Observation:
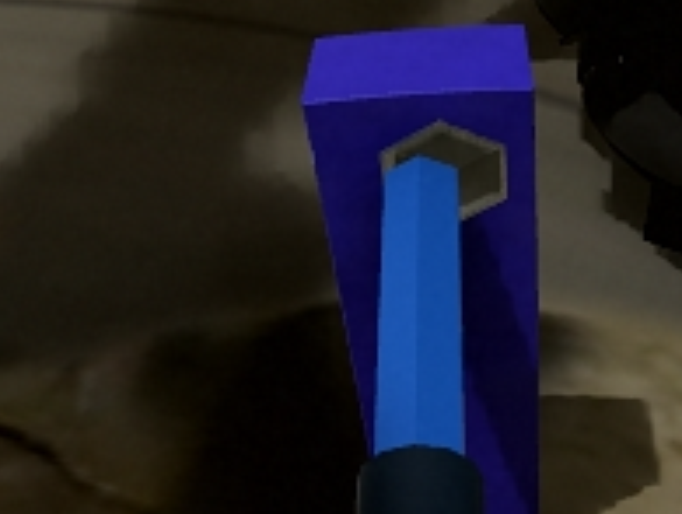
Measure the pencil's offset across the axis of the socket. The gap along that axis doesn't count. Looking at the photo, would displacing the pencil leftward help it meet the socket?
No
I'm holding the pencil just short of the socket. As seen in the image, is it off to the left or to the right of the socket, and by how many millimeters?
To the left, 2.5 mm
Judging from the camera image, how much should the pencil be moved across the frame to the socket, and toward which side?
2.5 mm toward the right
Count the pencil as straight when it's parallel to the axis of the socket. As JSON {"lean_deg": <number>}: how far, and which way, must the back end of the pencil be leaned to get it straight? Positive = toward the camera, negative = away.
{"lean_deg": 9}
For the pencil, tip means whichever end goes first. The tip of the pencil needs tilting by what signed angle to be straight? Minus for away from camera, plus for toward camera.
-9°
